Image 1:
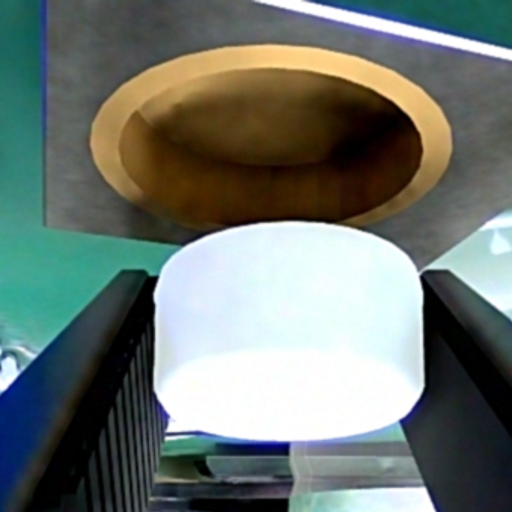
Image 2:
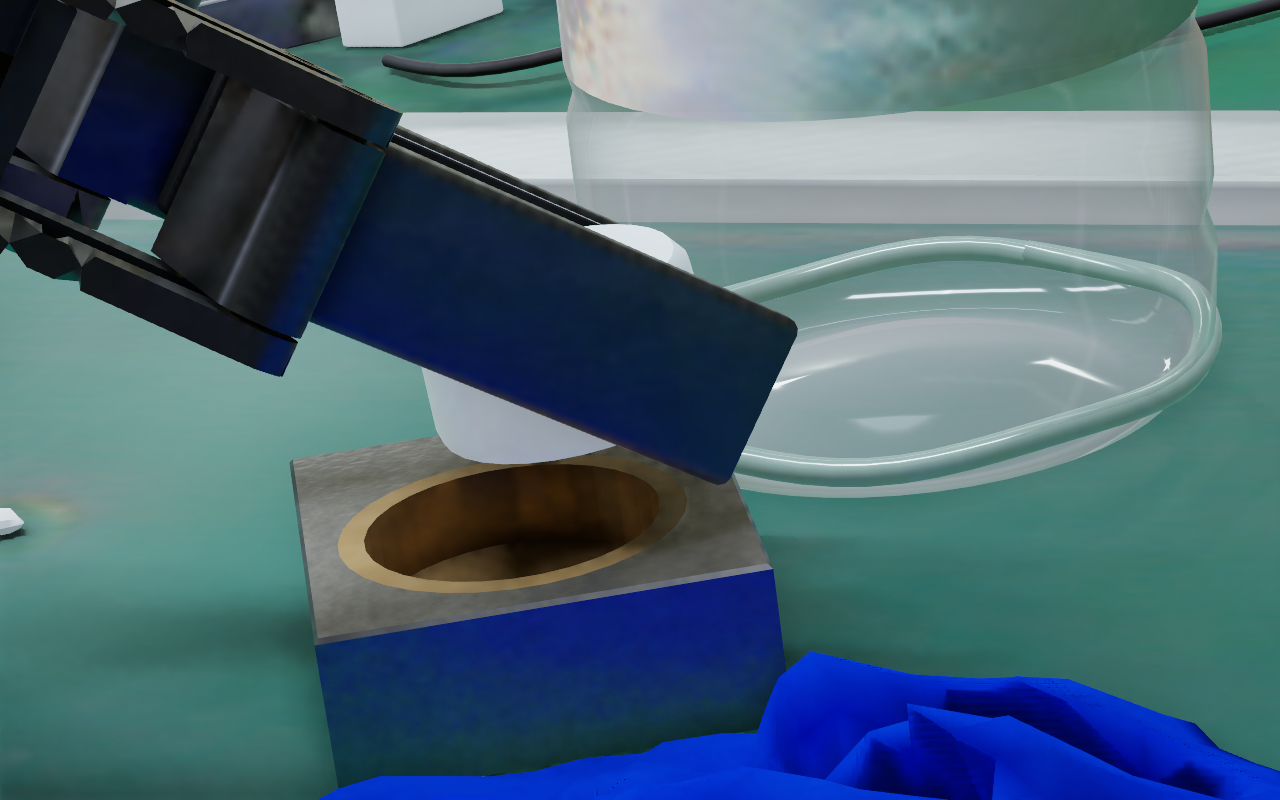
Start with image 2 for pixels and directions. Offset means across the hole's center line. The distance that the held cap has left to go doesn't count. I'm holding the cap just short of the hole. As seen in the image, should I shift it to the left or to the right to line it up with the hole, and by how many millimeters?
To the left, 10.3 mm

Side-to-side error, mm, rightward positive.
10.3 mm

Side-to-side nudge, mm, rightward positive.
-10.3 mm

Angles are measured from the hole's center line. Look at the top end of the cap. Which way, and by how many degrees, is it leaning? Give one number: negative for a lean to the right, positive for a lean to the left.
+6°

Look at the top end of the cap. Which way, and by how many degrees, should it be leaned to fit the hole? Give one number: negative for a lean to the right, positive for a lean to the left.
-6°

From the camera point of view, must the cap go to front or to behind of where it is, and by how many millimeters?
To front, 6.5 mm

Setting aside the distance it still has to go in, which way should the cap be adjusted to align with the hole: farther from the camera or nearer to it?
Nearer
